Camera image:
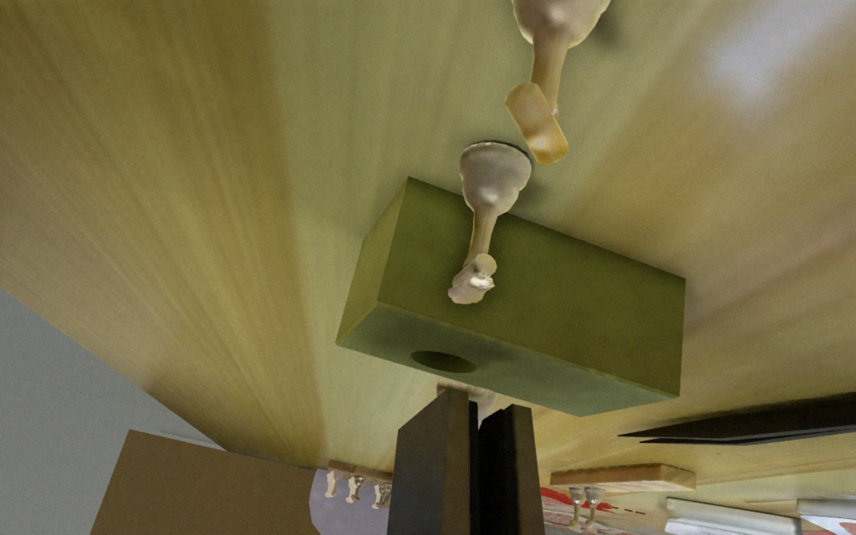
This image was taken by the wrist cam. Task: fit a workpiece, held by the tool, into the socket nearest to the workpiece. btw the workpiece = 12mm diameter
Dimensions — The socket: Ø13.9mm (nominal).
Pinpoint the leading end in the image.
(467, 388)
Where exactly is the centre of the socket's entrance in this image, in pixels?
(443, 362)
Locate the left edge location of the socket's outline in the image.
(410, 355)
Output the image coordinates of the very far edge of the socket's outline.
(442, 370)
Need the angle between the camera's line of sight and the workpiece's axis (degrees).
84°
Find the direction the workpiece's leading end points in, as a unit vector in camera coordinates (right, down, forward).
[0.19, -0.94, 0.28]
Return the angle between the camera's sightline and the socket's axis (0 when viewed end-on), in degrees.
75°
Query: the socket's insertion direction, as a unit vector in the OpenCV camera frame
[0.20, -0.90, 0.39]
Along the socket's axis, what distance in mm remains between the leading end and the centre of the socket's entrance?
5.0 mm
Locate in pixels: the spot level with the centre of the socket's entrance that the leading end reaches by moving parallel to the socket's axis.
(471, 364)
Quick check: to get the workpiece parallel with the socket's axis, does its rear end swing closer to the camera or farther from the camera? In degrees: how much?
closer, 7°
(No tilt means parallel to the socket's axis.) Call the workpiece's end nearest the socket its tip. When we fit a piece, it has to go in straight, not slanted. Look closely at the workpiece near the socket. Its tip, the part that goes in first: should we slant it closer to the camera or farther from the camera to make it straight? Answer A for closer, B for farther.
B
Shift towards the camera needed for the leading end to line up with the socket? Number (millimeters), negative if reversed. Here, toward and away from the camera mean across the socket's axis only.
-2.8
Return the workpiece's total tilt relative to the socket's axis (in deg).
7°
